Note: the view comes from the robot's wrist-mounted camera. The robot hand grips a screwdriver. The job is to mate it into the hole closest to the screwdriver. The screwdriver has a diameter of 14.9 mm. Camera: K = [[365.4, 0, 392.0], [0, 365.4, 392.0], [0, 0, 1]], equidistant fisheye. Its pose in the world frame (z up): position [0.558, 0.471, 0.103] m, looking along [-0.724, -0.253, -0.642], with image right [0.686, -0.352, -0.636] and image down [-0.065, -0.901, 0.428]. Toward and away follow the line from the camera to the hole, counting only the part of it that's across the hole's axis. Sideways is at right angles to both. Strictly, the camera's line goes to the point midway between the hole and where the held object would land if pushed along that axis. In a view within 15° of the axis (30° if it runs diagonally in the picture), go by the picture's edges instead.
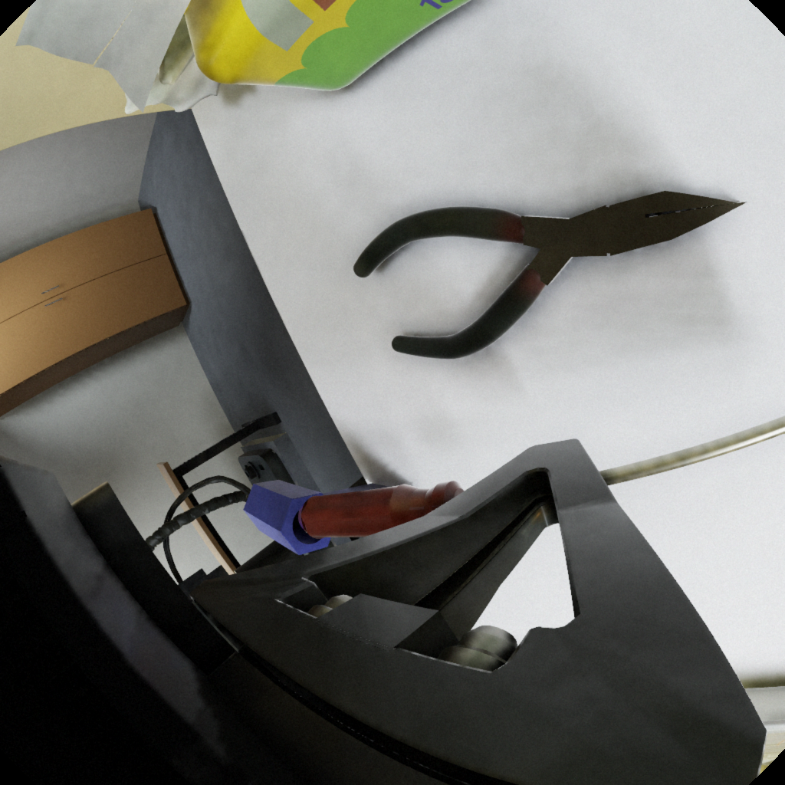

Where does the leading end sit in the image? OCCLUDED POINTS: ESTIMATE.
(307, 517)

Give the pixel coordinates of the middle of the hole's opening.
(311, 524)

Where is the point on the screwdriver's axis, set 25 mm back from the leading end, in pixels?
(358, 514)

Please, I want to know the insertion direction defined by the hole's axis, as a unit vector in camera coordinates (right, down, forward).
[-0.69, 0.07, 0.72]

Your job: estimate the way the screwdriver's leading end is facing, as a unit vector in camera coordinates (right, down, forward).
[-0.78, 0.27, 0.56]

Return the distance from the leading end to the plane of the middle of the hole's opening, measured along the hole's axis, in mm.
11

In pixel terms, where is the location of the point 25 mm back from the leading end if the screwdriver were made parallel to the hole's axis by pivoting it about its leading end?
(350, 534)

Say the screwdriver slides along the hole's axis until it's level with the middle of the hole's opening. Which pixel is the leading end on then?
(292, 511)

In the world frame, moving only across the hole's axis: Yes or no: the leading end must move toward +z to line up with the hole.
no

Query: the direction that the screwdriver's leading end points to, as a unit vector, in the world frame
[-0.96, -0.11, 0.25]

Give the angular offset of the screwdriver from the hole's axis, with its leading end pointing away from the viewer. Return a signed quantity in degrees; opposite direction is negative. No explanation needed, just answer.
-2.6

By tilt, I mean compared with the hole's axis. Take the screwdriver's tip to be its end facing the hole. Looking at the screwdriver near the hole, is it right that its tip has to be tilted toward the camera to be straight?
No

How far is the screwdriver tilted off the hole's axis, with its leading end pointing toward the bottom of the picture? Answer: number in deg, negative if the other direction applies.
15.7

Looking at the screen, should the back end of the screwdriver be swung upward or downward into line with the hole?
downward

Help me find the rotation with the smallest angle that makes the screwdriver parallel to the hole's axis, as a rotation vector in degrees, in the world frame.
[0, -15, -6]

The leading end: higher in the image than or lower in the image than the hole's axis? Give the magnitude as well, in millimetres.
2 mm higher

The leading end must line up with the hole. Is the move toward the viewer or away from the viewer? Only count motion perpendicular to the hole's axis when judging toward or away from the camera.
away

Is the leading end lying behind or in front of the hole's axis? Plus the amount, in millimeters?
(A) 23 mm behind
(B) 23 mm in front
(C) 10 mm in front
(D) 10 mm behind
C
